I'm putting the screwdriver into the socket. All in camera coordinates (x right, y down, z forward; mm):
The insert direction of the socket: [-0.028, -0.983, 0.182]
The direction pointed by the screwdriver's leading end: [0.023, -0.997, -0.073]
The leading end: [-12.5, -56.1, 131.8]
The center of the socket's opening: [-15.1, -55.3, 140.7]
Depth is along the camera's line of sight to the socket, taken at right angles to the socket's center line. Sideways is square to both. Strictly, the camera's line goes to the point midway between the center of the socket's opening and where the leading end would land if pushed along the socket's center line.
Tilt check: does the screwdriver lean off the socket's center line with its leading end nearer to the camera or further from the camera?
Nearer
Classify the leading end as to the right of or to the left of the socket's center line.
Right
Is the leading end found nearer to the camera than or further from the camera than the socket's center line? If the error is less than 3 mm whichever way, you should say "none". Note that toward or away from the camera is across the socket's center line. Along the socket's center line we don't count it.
Nearer
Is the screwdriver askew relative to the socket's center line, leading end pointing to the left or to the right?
Right
